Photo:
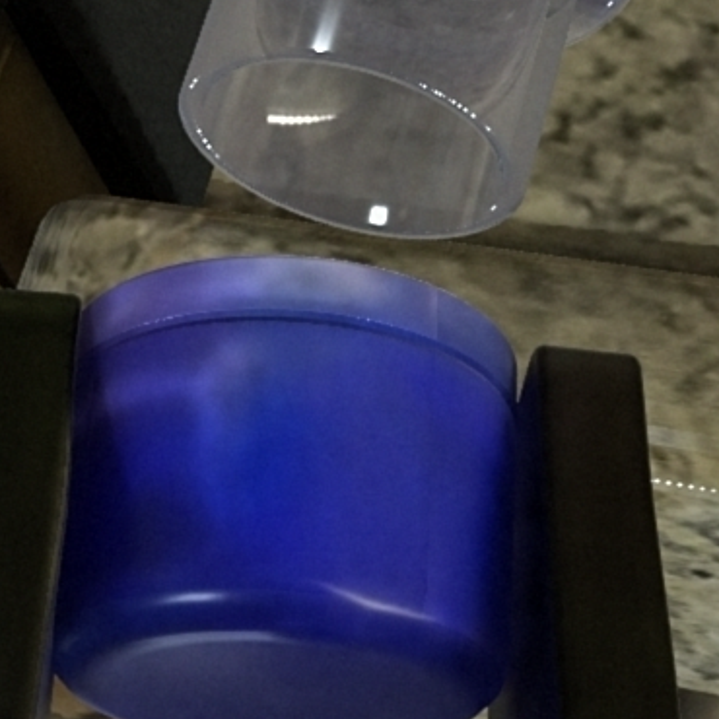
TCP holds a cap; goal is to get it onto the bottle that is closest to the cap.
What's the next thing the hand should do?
Swing the cap's back end 11.9 degrees left and 5.3 degrees to the far side, pivoting on its leading end. Shift the cap 1.8 mm to the near side. Then guide it straight on.
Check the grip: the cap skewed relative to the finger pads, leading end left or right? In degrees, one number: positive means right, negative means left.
0.0
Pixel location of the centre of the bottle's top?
(350,149)
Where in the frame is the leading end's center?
(289,364)
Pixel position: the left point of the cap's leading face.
(66,339)
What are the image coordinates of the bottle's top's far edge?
(327,224)
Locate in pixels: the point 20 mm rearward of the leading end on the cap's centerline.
(273,643)
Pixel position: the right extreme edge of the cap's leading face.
(511,388)
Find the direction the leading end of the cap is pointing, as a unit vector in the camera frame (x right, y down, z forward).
[0.08, -0.88, 0.47]
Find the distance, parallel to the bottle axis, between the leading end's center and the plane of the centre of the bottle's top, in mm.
16.2 mm
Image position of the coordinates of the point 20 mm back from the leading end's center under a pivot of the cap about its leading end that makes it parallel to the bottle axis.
(206,638)
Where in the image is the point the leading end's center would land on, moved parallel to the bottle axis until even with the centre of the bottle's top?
(351,161)
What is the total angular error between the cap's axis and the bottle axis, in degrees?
13.1 degrees
